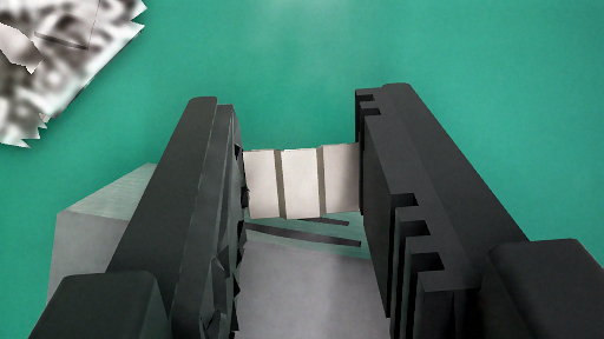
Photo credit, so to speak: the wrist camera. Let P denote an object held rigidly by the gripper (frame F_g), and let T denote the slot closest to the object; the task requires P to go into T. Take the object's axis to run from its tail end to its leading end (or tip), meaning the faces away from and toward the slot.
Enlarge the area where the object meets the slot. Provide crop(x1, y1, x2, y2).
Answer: crop(190, 80, 420, 310)
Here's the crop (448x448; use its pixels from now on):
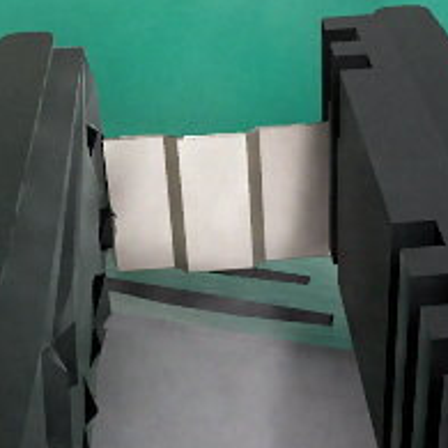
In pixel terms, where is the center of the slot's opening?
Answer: (213,303)
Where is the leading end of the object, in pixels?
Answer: (230,259)
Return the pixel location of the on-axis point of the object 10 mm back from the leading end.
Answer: (221,130)
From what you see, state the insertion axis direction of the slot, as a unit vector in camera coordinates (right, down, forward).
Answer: [-0.18, 0.97, 0.13]
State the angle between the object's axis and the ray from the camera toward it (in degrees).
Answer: 61.6°
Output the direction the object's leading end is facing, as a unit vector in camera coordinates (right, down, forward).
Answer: [0.06, 0.91, 0.40]
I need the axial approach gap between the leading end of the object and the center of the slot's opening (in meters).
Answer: 0.0035 m
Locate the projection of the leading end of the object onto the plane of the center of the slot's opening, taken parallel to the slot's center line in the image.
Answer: (221,305)
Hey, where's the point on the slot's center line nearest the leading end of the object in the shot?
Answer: (222,257)
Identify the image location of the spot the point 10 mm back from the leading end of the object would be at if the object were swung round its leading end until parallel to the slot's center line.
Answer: (256,124)
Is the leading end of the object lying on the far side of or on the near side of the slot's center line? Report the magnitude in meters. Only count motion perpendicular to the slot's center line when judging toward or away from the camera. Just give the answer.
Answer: Near side, 0.0003 m
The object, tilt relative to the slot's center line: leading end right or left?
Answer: Right
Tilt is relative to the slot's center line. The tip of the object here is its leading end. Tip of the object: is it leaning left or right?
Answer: Right.
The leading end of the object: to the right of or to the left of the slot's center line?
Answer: Right
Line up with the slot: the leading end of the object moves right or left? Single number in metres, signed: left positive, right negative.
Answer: 0.0006
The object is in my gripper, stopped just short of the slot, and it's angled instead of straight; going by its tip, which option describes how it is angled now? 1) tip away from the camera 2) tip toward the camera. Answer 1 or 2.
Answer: 1
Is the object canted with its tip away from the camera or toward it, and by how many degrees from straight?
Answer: Tip away from the camera, 16.8°
